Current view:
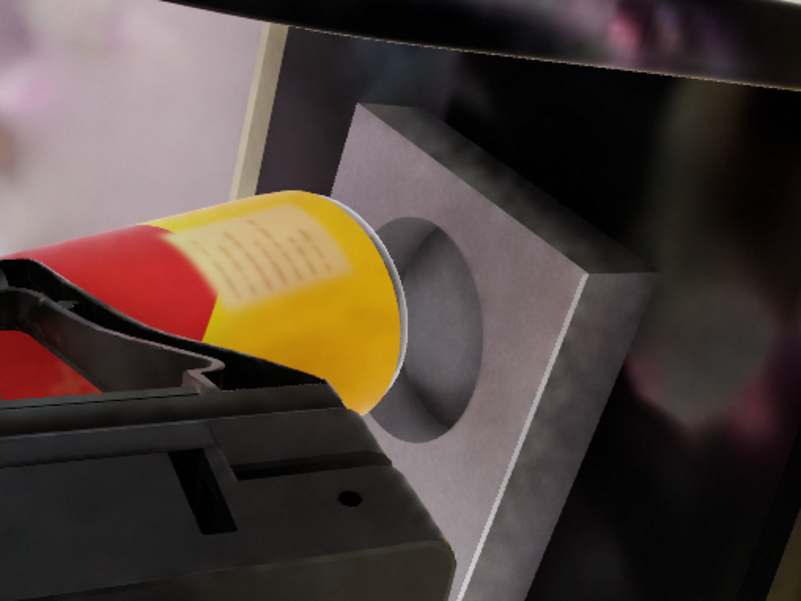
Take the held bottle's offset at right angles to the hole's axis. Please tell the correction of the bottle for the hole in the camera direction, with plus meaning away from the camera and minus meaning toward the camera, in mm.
+7.9 mm

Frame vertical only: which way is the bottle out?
Toward the top

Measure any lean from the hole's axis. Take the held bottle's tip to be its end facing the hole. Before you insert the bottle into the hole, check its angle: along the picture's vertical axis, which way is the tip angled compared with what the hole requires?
Up

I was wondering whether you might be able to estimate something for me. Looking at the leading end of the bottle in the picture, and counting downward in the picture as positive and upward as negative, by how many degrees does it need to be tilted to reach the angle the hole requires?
+13°

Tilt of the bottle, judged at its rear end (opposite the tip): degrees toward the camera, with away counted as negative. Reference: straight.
11°

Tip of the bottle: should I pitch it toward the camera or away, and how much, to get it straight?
Toward, 11°
